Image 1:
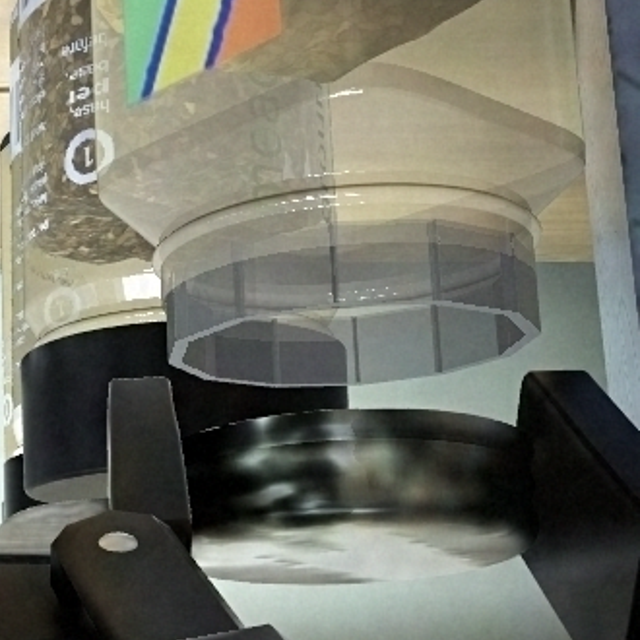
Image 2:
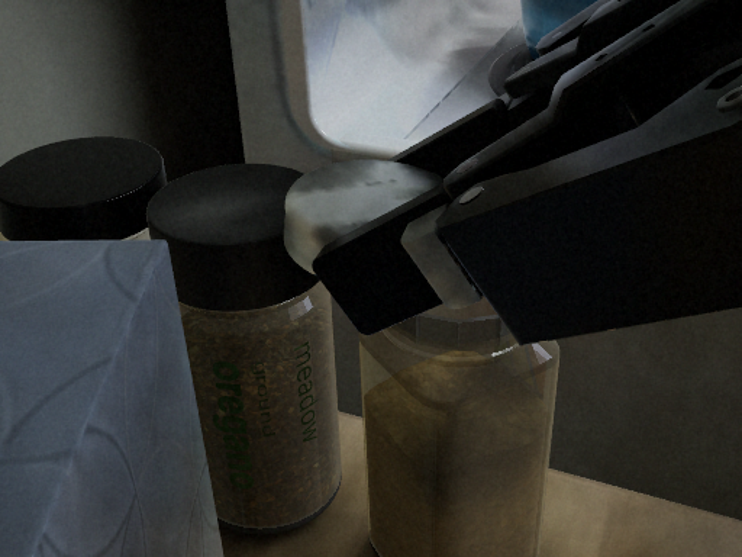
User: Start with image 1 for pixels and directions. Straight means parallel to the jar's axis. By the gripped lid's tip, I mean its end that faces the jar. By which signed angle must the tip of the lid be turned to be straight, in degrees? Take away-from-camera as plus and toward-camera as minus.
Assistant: -5°

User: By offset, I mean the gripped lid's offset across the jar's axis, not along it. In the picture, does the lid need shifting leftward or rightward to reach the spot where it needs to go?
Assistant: It needs shifting rightward.

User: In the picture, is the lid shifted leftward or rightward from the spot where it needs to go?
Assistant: It's shifted leftward.

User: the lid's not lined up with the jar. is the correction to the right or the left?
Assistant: to the right

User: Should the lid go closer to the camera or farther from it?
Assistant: Closer

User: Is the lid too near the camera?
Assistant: No
